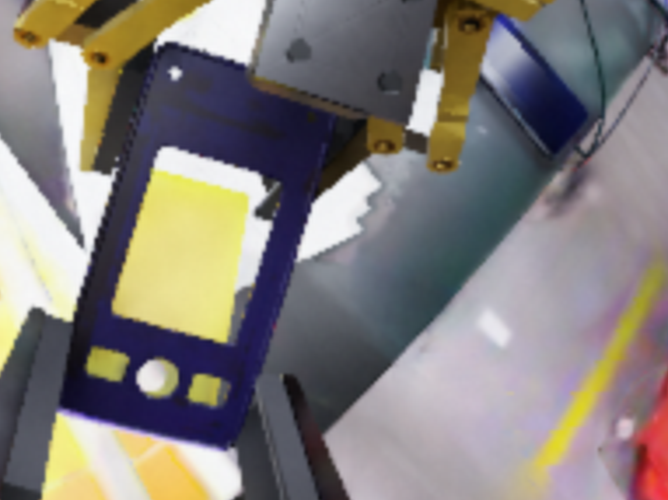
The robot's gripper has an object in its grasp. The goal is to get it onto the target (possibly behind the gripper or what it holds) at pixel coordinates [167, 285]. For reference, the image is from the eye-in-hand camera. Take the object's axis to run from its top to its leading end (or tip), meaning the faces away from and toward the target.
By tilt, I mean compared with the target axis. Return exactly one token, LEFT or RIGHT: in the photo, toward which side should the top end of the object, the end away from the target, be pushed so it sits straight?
RIGHT
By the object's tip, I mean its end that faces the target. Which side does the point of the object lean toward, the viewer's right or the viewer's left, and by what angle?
The viewer's right, 4°
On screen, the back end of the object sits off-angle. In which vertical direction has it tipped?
Down
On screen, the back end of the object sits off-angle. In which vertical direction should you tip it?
Up
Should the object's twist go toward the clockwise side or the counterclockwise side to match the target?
counterclockwise
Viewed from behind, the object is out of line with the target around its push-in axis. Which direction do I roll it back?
Counterclockwise
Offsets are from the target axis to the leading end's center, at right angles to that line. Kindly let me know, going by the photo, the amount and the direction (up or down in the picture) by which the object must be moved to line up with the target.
Up, 2.5 mm
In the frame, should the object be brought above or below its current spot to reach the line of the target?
Above
